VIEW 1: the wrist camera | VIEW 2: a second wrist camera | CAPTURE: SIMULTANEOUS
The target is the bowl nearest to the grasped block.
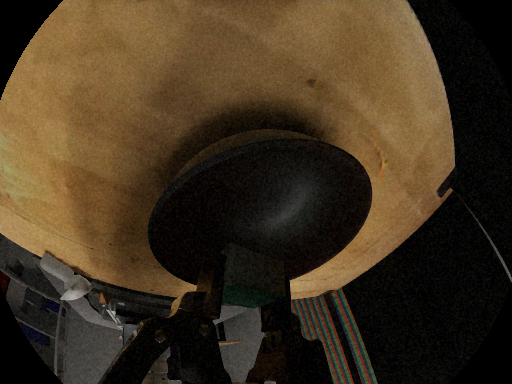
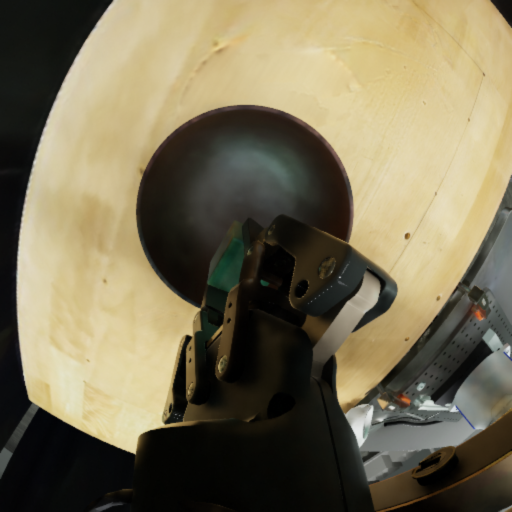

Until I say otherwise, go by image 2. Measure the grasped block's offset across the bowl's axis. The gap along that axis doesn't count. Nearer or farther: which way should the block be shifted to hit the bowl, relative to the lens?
Nearer

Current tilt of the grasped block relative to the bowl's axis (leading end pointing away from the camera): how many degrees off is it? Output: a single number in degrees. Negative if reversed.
-13.7

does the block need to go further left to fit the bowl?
no

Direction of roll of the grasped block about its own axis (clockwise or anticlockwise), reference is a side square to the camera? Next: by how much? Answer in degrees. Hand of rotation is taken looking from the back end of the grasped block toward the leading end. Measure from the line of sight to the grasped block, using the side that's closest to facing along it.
clockwise, 30.6 degrees
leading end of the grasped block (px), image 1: (244, 262)
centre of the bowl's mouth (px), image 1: (270, 249)
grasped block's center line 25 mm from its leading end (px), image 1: (241, 297)
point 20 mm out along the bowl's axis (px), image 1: (277, 273)
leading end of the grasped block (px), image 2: (244, 251)
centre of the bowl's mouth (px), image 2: (246, 220)
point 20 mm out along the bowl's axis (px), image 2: (247, 227)
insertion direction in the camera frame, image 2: [-0.06, -0.34, 0.94]
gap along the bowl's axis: 8.7 mm
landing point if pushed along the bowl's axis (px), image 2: (244, 247)
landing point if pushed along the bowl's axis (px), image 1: (242, 252)
